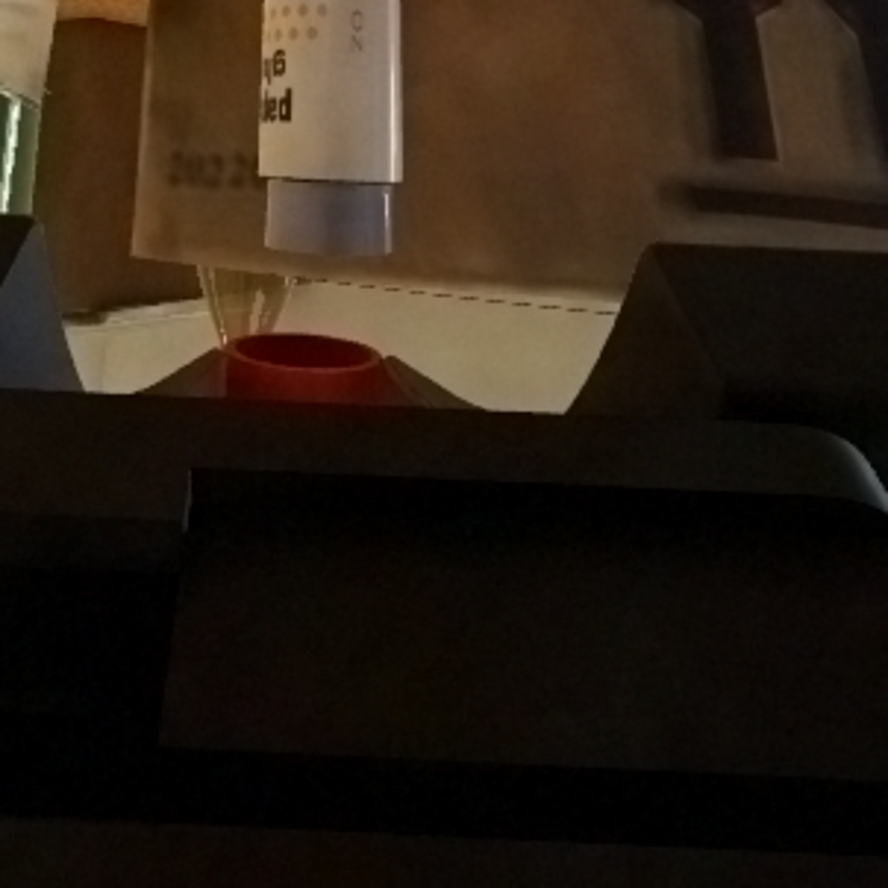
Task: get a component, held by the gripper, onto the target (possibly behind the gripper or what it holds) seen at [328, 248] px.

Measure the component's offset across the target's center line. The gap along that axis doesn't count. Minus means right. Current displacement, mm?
3.6 mm
